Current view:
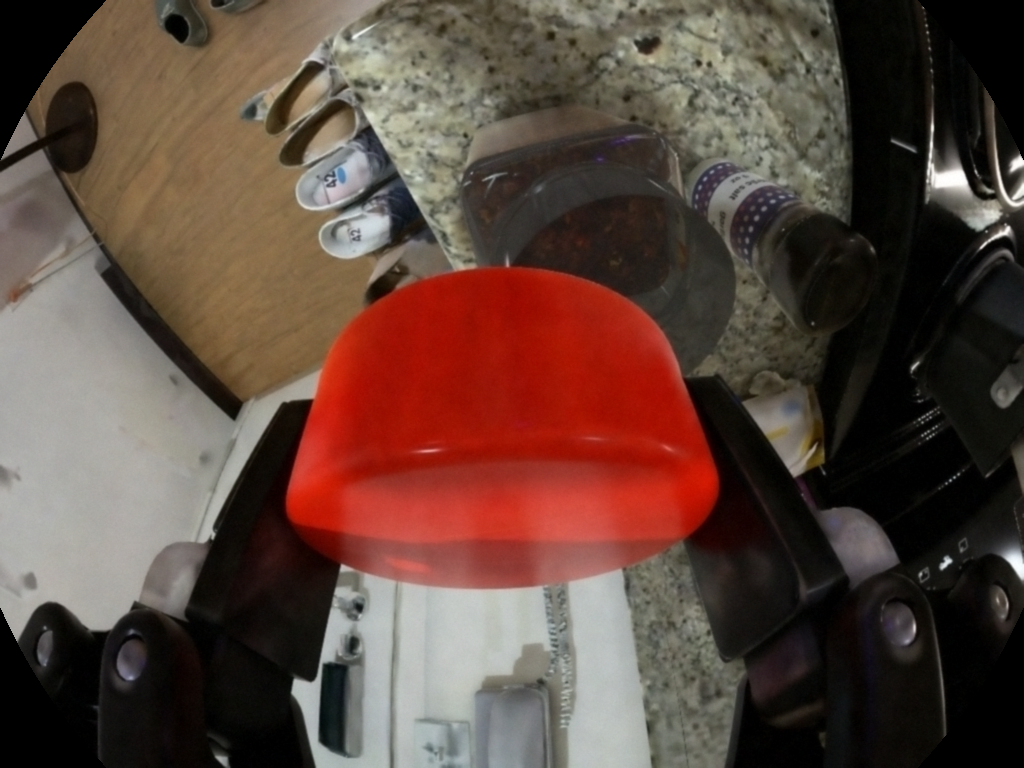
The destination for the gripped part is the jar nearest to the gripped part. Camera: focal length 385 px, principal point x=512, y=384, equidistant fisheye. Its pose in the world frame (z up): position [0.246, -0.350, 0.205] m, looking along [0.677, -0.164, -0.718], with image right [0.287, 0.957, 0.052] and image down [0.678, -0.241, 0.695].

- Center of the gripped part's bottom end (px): x=500, y=417
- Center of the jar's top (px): x=624, y=319
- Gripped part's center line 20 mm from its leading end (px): x=506, y=540
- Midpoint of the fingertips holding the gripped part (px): x=501, y=423
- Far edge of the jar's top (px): x=633, y=403
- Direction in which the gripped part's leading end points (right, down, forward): [-0.05, -0.76, 0.65]
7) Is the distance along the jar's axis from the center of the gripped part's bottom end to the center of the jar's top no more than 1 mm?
No
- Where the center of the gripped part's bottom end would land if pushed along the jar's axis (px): x=497, y=340
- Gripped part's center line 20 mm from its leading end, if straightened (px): x=506, y=535
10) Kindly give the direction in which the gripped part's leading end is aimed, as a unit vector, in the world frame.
[-0.10, 0.03, -1.00]
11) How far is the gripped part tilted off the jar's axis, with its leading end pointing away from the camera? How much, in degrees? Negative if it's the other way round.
-5
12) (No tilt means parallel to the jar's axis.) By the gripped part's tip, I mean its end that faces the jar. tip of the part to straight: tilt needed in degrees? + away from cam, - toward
+5°
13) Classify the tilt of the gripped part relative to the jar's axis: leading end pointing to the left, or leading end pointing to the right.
Right
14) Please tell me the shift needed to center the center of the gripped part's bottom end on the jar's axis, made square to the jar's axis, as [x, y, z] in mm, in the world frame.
[2.8, 25.2, 0.0]
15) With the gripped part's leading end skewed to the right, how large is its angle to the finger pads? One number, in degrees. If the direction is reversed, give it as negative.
0
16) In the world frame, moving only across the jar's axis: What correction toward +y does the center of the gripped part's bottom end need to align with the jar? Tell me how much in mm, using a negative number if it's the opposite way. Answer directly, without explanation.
25.2
